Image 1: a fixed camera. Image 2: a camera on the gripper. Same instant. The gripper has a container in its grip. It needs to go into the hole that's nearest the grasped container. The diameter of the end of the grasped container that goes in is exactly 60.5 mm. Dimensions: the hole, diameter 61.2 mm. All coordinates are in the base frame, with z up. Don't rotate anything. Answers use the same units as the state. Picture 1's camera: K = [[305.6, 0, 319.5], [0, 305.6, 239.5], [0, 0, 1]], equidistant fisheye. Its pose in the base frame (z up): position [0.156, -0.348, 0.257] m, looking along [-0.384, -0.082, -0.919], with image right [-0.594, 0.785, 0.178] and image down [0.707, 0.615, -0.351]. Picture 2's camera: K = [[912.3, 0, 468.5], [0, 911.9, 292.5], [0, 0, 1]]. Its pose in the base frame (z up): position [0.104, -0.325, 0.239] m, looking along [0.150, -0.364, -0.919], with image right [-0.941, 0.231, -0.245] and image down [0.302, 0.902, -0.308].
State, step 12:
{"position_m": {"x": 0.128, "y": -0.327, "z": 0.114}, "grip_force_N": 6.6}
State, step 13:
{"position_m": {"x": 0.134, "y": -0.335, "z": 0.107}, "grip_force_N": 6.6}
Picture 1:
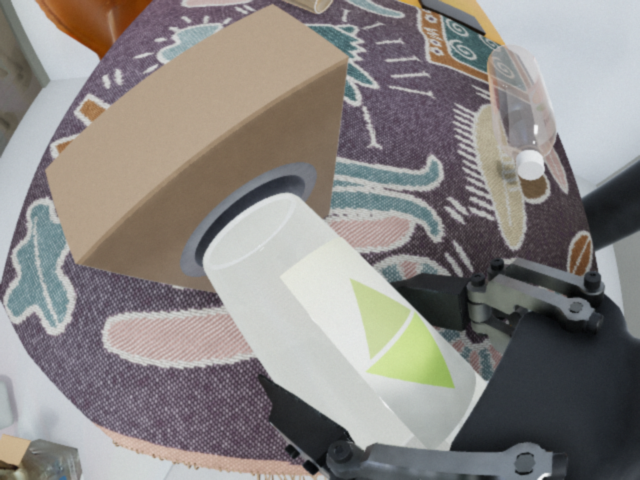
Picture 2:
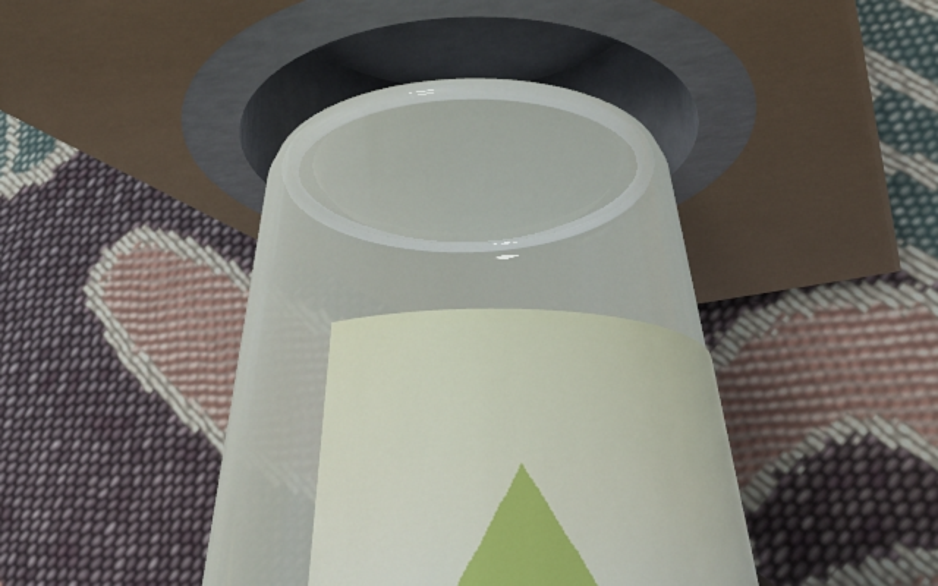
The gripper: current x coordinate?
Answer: 0.134
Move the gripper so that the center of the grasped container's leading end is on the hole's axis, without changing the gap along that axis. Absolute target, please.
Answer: {"x": 0.131, "y": -0.334, "z": 0.113}
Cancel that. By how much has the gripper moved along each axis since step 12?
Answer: {"x": 0.006, "y": -0.008, "z": -0.007}
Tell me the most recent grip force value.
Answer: 6.6 N
